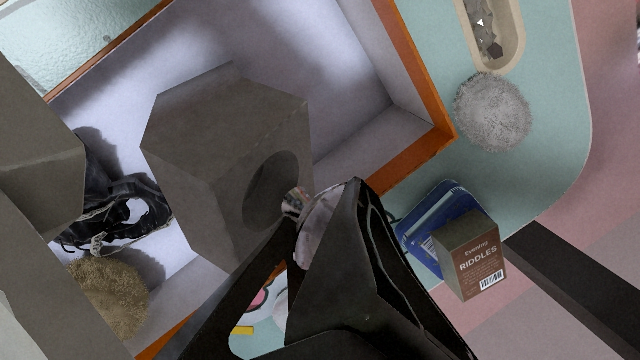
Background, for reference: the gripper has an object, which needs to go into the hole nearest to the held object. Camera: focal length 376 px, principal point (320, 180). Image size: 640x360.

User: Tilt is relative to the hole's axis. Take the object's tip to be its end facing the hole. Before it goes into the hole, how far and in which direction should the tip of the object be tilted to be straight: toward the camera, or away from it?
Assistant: 8.4° toward the camera

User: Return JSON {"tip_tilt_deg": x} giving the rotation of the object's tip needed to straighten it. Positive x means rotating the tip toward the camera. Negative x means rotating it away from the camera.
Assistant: {"tip_tilt_deg": 8.4}

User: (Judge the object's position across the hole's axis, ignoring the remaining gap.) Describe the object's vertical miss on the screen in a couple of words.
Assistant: Too far up

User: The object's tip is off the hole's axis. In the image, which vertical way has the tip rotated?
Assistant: Up

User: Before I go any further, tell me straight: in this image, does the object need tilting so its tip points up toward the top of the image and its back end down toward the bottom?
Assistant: No

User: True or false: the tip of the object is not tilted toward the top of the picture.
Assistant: False
